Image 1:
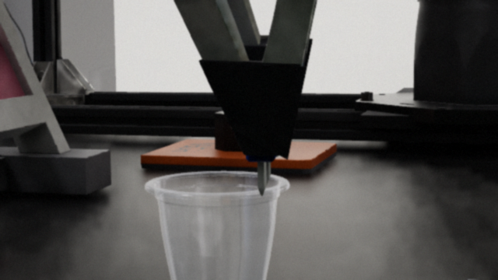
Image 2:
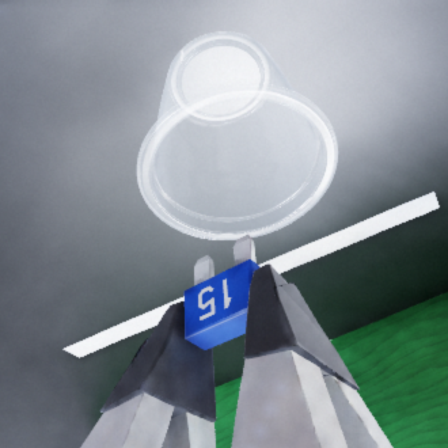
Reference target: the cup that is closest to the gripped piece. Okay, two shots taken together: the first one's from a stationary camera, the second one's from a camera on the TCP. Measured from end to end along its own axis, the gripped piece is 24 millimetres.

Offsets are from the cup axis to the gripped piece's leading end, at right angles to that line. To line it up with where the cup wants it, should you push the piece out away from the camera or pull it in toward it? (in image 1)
Push out

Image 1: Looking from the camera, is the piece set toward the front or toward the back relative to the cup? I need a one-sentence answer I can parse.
It is set toward the front.

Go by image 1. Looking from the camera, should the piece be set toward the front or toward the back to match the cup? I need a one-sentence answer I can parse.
It should be set toward the back.

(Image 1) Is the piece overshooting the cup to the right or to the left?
right

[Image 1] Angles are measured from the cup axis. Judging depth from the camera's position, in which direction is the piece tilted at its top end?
Toward the camera's position
